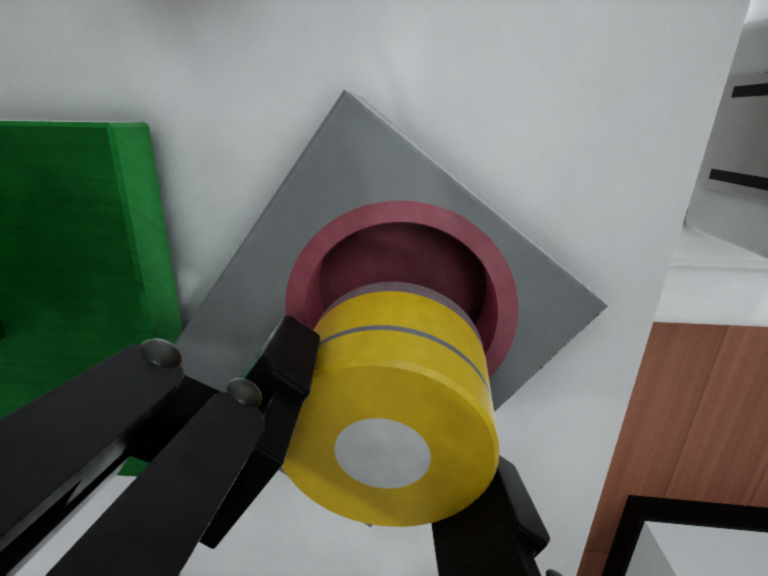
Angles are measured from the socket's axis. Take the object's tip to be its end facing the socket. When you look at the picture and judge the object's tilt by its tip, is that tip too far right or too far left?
The tip is too far right.
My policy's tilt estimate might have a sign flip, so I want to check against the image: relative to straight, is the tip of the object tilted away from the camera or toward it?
The tip is tilted toward the camera.
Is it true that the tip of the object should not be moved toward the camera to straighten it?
Yes
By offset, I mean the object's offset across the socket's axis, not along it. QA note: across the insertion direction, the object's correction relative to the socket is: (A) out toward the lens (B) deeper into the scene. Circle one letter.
A
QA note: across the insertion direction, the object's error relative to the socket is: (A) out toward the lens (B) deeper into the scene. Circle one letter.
B
